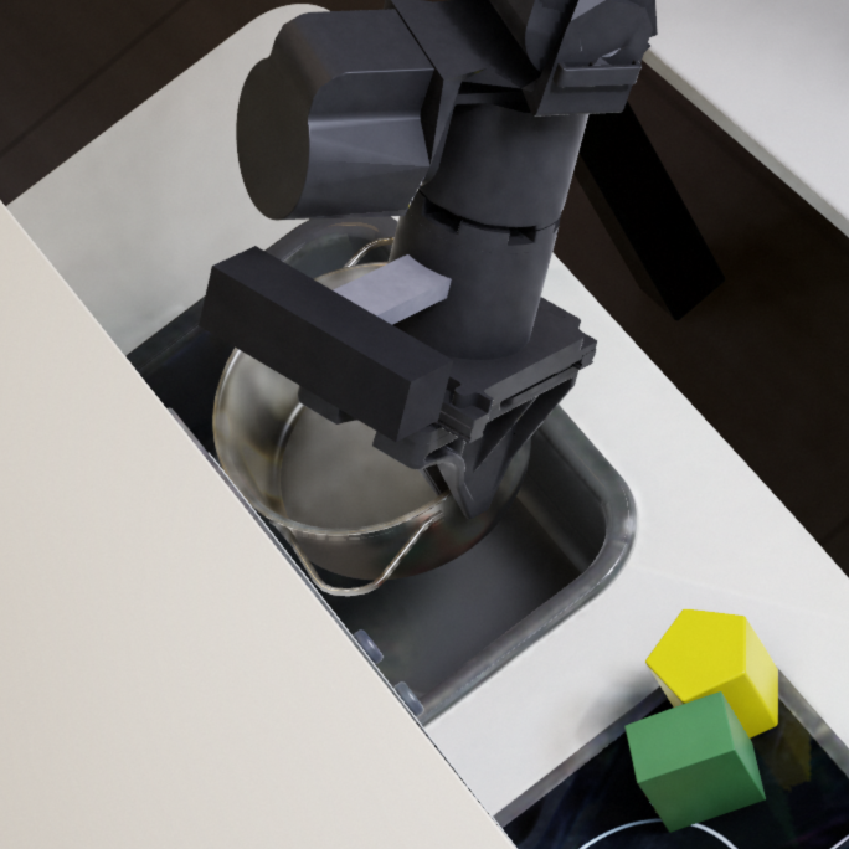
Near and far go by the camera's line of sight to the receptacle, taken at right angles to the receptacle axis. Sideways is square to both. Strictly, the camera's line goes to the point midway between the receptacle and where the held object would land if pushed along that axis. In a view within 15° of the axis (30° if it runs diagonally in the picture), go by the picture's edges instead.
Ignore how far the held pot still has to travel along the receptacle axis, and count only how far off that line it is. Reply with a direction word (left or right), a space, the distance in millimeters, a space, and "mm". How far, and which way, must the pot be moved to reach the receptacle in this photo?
left 28.6 mm

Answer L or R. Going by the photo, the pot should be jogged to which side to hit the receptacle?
L

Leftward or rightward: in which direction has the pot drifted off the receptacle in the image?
Rightward

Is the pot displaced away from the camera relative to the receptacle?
No

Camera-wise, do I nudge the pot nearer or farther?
farther

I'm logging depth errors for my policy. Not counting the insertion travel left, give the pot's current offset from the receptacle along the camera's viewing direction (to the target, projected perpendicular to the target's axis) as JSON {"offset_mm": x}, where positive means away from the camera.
{"offset_mm": -18.0}

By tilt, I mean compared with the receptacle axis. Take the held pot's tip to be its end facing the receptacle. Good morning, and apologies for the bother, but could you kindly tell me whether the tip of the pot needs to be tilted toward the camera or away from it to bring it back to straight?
Toward

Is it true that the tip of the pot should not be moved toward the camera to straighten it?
No

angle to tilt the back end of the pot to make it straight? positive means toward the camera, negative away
-6.2°

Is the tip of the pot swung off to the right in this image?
No.
